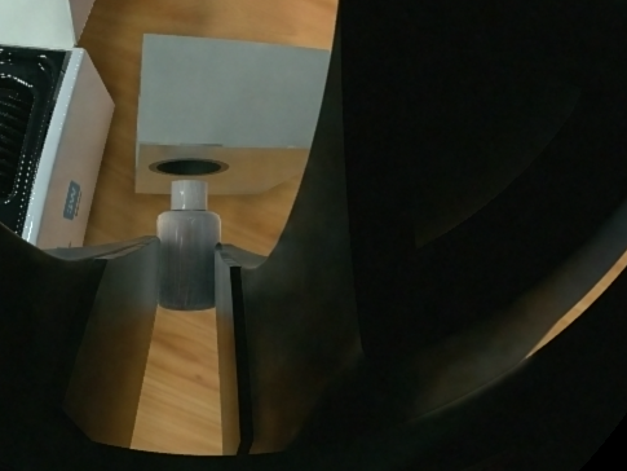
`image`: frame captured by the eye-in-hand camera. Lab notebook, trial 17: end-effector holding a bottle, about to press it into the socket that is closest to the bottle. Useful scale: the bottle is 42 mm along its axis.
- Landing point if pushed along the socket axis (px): (189, 165)
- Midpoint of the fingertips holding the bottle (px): (188, 237)
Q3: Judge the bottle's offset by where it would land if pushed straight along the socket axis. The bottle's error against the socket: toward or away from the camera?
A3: Toward
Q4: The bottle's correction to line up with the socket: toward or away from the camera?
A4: Away
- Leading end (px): (189, 182)
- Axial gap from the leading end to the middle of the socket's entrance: 6 mm
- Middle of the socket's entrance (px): (188, 168)
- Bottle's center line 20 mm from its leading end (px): (188, 242)
